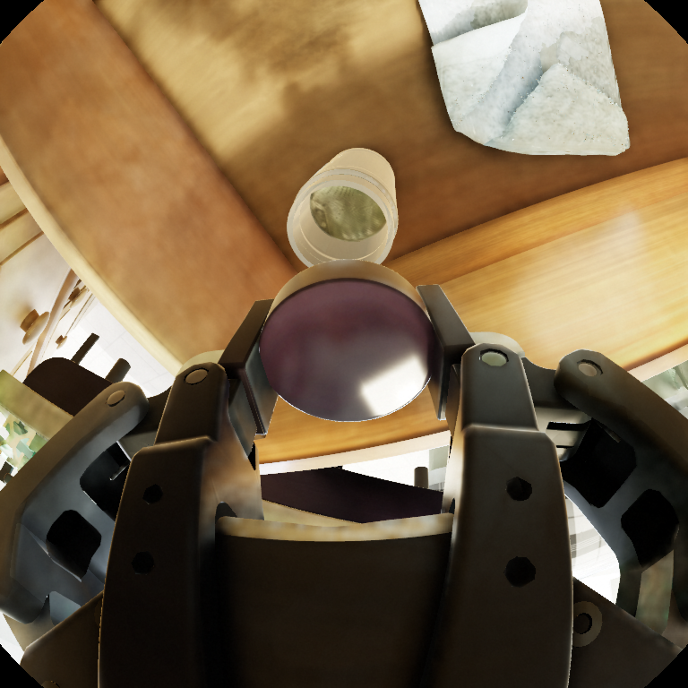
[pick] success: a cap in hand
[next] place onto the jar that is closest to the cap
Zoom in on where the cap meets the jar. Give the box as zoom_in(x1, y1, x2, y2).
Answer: zoom_in(160, 120, 470, 430)
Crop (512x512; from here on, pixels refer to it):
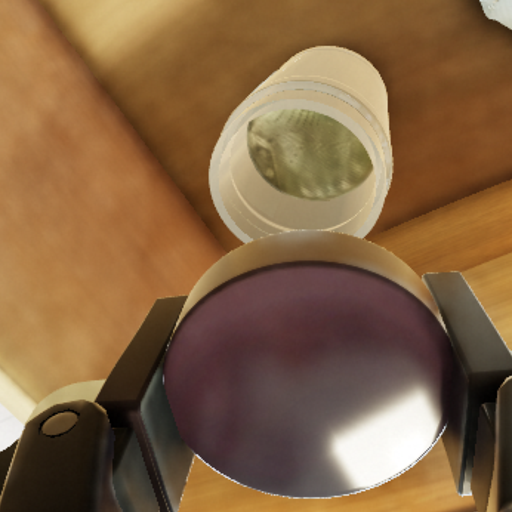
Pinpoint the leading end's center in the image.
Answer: [310, 356]
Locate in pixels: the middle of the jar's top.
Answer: [295, 185]
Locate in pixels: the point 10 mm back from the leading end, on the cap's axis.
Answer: [310, 394]
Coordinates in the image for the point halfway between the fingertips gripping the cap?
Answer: [312, 326]
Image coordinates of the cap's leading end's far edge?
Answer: [286, 450]
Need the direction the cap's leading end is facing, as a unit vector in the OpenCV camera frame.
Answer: [0.02, -0.58, 0.81]
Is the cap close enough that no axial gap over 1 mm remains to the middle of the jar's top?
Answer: No
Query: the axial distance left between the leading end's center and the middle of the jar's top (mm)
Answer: 40.0 mm
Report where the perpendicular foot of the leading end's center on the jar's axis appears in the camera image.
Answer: [261, 286]
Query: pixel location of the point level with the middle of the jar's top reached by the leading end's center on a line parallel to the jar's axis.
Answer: [328, 241]
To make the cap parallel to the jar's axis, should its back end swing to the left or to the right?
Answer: Left
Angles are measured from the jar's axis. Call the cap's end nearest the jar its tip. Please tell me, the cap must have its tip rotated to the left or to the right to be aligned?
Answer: To the right.
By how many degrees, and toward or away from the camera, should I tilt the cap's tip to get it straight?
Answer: 8 degrees, toward the camera.
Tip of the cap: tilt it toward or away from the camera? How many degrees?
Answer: Toward, 8°
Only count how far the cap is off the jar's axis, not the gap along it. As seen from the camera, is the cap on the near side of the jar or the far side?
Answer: far
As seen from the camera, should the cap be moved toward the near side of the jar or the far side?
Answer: near
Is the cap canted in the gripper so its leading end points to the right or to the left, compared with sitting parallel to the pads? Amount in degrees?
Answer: 0°
